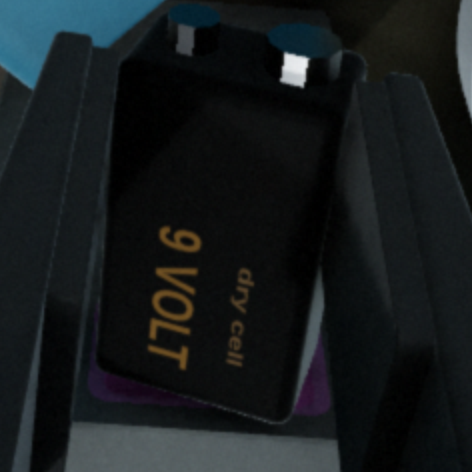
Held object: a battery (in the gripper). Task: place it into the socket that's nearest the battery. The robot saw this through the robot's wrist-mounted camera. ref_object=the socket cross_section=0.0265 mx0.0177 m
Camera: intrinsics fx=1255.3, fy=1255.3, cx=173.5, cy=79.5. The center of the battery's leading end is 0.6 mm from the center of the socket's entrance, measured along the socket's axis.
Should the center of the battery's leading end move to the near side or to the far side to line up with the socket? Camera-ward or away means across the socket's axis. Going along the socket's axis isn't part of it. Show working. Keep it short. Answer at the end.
Leading end at (206, 361), socket at (208, 352)
Gap along the axis ≈ 0.6 mm
Pushed straight in, it lands at (205, 365)
Its miss has a component of 12.8 px to the near side
Scale that way ≈ 5.22 px/mm
Offset = 12.8 / 5.22 = 2.5 mm
Final answer: Far side

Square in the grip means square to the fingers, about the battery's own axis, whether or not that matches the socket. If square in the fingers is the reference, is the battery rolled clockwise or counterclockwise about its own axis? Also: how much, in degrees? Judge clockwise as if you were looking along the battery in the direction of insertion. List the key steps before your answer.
Across its leading end, its midline runs from (113, 334) to (302, 389)
Square in the fingers, that would run from (107, 352) to (304, 370)
So it's rolled about 17° clockwise
Final answer: 17° clockwise

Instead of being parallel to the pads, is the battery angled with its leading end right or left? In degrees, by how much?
2° right

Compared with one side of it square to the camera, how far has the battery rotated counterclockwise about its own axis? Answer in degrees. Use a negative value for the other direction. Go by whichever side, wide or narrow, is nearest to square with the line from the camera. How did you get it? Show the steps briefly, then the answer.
Across its leading end, its midline runs from (113, 334) to (302, 389)
Square to the camera, that would run from (108, 347) to (304, 375)
So it's rolled about 12° clockwise
Final answer: -12

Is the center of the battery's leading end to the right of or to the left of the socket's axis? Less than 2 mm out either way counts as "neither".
neither

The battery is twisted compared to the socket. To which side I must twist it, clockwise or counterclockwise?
Counterclockwise
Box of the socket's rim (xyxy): [102, 301, 316, 408]
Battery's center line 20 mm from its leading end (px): (222, 235)
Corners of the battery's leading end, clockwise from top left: (135, 297), (316, 349), (286, 434), (89, 374)
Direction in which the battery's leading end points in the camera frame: [-0.09, 0.87, 0.48]
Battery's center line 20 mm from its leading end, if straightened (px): (222, 235)
